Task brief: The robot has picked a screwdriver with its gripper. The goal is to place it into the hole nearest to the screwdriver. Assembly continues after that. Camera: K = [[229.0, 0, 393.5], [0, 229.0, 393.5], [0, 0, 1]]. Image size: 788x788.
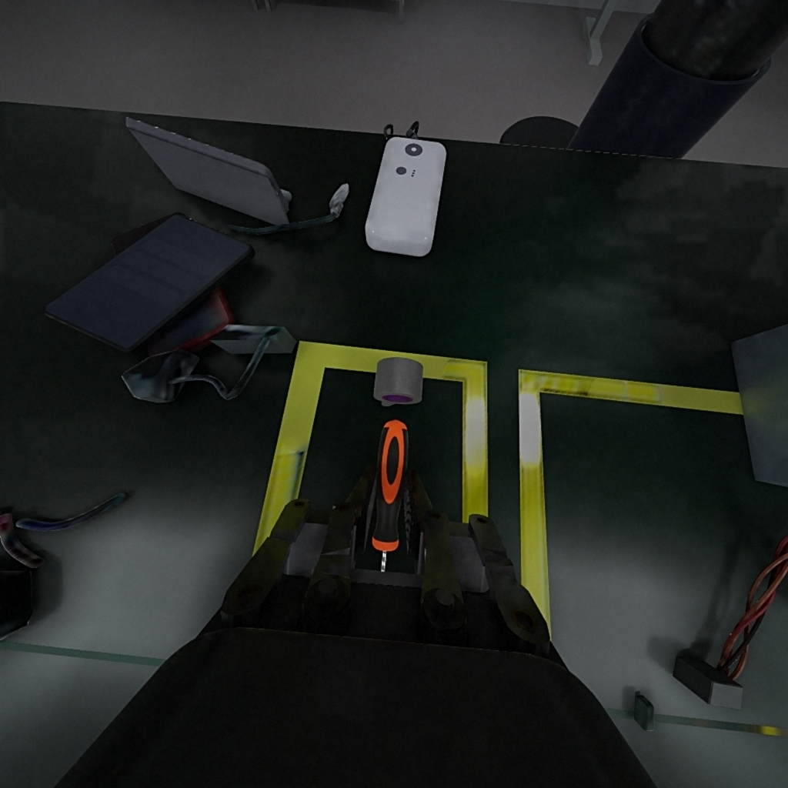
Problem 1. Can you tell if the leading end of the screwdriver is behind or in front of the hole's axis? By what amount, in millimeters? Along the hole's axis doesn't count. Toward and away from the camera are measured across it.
Can't tell exactly from this view: probably between 8 mm in front and 7 mm behind. A closer look or another angle would help.

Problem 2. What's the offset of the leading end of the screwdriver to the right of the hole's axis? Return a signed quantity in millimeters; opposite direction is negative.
0

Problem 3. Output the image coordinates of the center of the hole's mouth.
(397, 398)

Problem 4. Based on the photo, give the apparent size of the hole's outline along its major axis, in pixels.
28

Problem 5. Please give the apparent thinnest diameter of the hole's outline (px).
6

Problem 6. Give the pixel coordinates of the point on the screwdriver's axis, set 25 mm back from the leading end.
(393, 452)

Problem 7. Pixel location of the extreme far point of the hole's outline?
(397, 401)

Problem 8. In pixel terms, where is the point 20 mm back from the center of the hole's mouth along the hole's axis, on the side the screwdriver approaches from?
(395, 423)

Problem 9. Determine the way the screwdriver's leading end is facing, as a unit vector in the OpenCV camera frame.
[0.09, -0.96, 0.25]

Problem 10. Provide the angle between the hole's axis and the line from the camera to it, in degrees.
77

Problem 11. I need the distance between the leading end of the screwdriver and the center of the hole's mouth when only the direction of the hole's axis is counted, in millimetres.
17

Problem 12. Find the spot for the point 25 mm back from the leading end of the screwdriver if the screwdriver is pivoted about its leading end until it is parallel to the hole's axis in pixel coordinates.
(393, 452)

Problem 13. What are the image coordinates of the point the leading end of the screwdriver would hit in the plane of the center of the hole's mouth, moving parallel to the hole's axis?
(397, 398)
